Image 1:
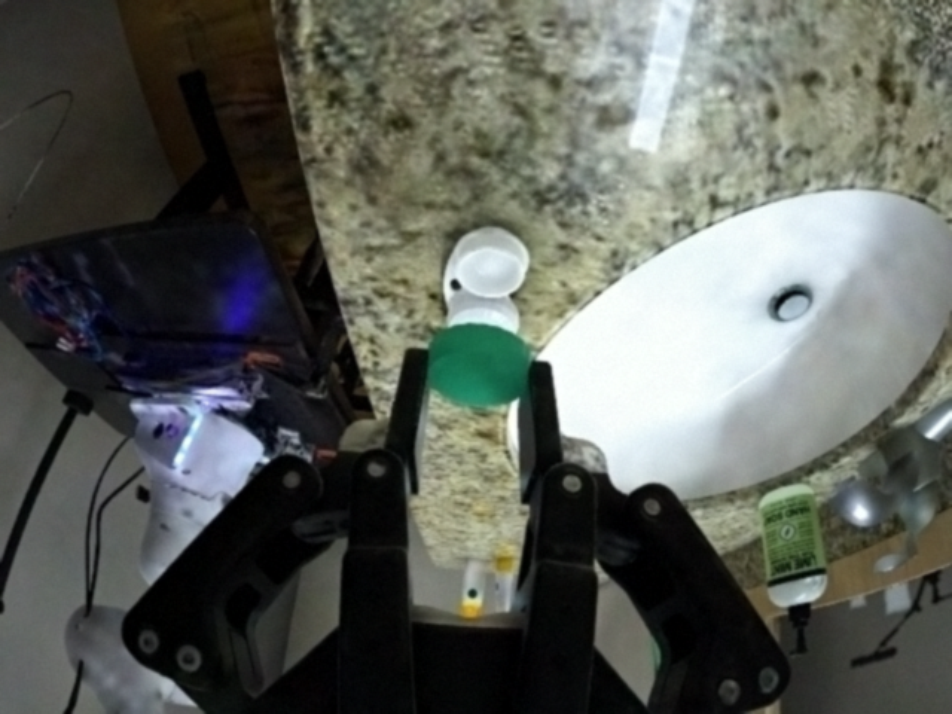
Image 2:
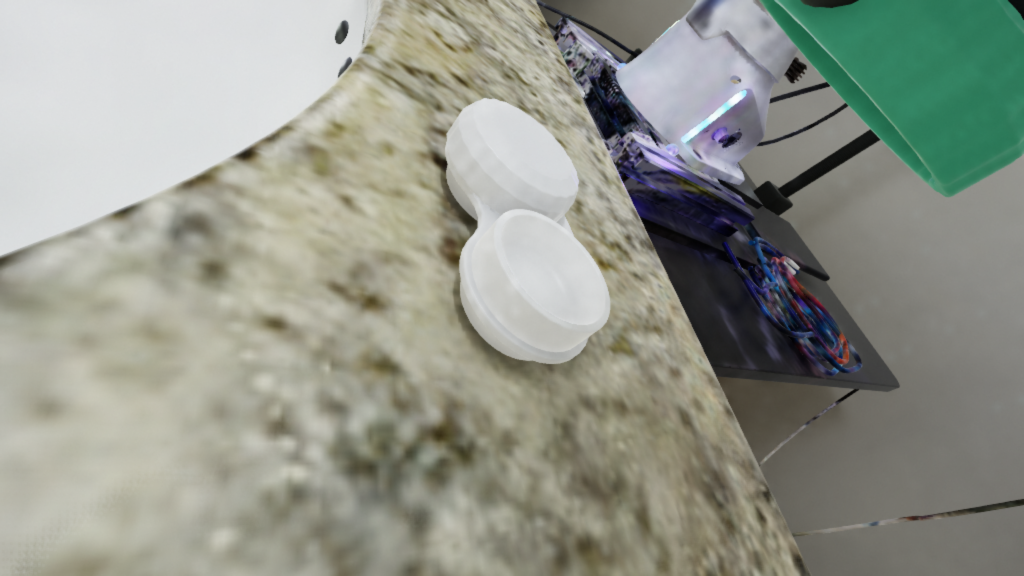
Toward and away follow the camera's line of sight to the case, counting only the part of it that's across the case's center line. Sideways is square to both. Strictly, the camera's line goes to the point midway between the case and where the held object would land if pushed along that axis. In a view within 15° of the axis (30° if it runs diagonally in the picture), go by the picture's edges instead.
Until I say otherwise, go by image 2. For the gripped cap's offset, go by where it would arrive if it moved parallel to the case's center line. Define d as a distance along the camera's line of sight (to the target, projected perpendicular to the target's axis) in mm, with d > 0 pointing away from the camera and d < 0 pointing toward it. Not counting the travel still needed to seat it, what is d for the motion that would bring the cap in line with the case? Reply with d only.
5
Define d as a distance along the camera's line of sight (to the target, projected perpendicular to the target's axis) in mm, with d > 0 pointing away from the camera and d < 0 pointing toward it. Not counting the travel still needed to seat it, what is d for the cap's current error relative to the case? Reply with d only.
-5
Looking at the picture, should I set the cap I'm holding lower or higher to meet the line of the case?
higher
